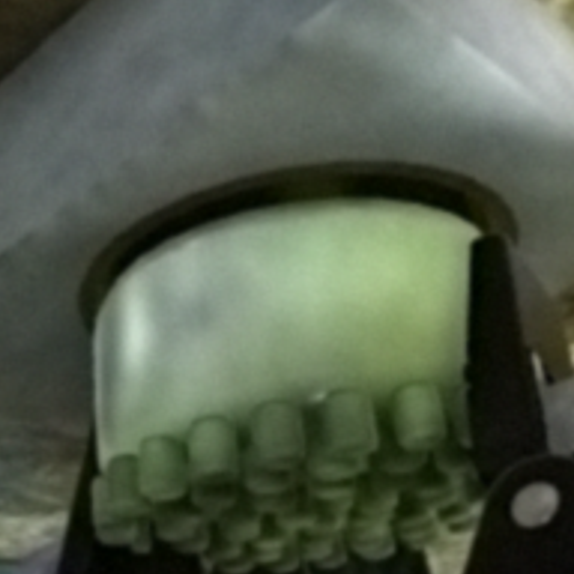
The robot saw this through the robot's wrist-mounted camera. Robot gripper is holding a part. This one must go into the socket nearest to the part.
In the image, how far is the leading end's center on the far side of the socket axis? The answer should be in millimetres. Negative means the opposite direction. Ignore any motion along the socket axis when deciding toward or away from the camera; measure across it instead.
-2.5

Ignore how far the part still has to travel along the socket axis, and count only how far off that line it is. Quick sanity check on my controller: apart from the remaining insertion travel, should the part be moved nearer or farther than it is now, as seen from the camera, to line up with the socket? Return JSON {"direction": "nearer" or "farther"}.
{"direction": "farther"}
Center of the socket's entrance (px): (303, 294)
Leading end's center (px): (302, 301)
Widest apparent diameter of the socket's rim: 408 px
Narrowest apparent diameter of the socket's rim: 193 px
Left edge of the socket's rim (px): (104, 327)
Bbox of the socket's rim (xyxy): [97, 174, 500, 377]
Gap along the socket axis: 2.5 mm
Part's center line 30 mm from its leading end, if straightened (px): (341, 489)
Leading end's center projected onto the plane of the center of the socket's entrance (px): (299, 287)
